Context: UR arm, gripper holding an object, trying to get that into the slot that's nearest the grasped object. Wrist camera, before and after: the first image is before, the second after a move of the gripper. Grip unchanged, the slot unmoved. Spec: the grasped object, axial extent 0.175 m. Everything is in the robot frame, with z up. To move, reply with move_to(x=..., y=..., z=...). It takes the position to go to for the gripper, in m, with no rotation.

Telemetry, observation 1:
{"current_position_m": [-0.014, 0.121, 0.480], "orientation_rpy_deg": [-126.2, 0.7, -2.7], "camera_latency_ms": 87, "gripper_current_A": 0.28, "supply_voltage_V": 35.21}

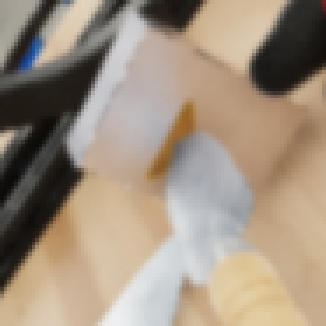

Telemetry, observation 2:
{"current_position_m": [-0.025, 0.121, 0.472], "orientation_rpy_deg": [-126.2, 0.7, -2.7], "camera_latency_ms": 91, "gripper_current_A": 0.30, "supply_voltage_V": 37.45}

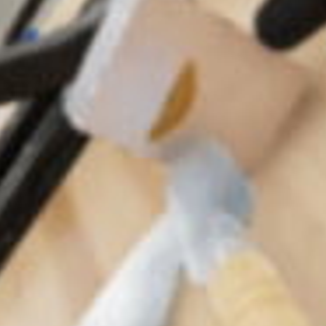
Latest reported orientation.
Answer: [-126.2, 0.7, -2.7]

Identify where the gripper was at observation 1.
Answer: [-0.014, 0.121, 0.480]

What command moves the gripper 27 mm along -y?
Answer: move_to(x=-0.025, y=0.094, z=0.472)
